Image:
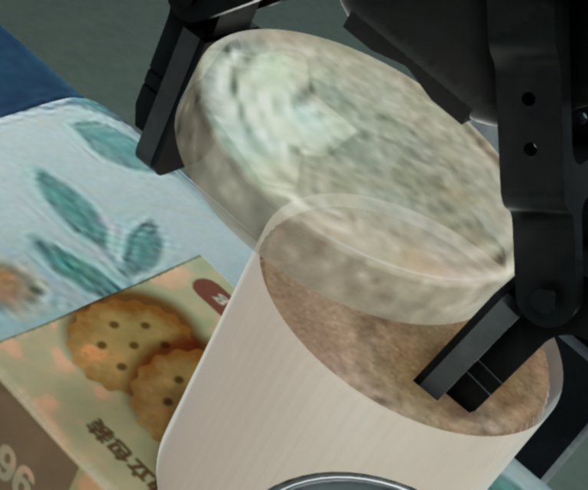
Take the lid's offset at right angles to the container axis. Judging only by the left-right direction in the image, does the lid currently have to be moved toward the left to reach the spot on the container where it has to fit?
No
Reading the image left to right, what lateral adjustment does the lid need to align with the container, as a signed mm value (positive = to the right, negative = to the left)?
+26.4 mm
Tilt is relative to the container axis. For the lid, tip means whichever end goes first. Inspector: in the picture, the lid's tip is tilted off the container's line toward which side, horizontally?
Left
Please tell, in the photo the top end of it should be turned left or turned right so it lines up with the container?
left
